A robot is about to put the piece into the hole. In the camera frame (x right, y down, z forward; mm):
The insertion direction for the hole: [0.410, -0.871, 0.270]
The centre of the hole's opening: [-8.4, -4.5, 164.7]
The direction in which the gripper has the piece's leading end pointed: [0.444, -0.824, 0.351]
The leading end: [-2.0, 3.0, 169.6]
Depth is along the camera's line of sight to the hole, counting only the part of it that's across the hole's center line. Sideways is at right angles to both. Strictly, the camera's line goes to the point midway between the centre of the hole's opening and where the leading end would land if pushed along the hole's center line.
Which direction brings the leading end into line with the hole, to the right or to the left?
left

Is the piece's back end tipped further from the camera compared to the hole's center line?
no

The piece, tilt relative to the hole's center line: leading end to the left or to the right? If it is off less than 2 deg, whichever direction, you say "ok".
right

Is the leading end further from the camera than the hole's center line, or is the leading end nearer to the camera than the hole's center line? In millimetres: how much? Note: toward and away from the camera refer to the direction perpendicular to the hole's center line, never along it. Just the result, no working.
5.5 mm further
